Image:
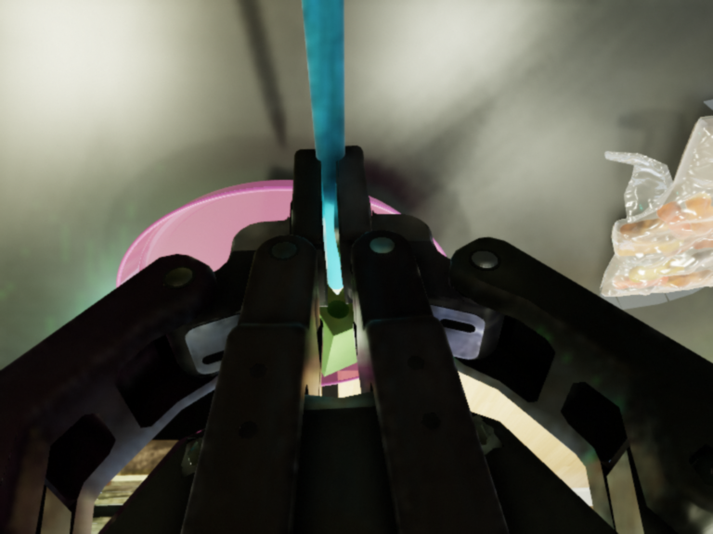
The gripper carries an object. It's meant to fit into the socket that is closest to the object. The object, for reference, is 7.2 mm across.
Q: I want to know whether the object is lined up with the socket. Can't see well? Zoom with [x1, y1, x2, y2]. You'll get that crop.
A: [280, 220, 390, 330]
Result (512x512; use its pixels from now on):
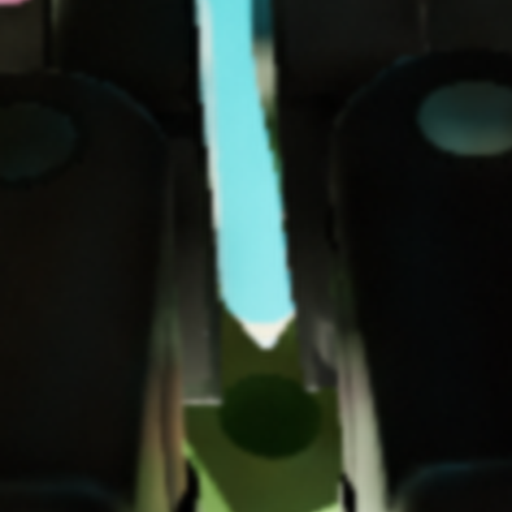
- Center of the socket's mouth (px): (270, 416)
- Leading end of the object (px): (265, 343)
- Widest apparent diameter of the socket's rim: 104 px
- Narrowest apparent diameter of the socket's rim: 83 px
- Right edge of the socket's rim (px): (321, 427)
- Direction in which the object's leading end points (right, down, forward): [-0.02, 0.39, 0.92]
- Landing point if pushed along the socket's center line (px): (245, 437)
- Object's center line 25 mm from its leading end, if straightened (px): (304, 164)

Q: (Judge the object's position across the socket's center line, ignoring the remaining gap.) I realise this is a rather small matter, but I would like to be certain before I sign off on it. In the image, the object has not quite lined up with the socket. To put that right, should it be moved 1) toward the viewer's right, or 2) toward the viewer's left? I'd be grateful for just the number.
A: 1

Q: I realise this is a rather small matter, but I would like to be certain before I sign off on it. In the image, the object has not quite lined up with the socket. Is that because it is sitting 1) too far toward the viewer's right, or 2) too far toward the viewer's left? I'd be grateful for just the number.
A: 2

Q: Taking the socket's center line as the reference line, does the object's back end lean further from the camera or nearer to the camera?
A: Nearer

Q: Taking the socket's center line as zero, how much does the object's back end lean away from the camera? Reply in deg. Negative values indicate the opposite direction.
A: -19

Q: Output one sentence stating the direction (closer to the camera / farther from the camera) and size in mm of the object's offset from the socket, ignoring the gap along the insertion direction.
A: The object is 3.2 mm closer to the camera.

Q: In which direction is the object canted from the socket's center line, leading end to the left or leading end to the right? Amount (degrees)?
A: Right, 5°

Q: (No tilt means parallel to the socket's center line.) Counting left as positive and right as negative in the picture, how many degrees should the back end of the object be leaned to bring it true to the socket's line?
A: -5°
